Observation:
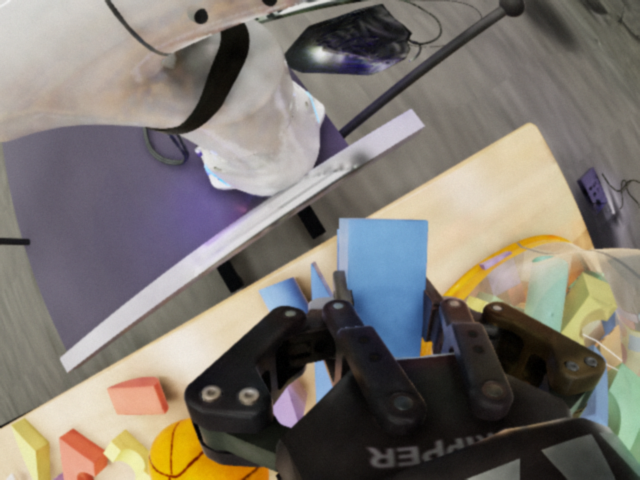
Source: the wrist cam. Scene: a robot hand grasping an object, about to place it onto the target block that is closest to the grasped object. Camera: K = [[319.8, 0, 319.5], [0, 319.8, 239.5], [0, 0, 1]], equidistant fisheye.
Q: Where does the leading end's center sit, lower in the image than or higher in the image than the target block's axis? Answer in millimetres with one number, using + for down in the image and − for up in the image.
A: -3.0
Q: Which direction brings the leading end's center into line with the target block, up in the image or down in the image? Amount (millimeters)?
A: Down, 3.0 mm
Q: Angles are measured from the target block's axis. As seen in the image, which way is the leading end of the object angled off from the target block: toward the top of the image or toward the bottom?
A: top
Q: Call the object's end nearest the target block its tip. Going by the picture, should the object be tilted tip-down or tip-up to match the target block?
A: tip-down
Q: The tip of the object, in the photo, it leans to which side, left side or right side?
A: left
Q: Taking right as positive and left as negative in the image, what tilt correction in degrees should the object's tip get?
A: 3°
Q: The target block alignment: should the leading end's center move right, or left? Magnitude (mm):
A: Left, 0.3 mm
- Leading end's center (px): [365, 273]
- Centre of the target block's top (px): [357, 270]
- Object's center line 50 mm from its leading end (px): [378, 290]
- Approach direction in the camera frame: [0.05, 0.02, 1.00]
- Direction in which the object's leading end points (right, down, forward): [0.00, -0.07, 1.00]
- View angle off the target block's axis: 6°
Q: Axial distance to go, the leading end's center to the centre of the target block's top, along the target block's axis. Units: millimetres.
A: Can't tell exactly when looking along the axis: about 64 to 94 mm. A look from the side would settle it.
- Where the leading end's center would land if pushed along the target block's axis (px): [358, 266]
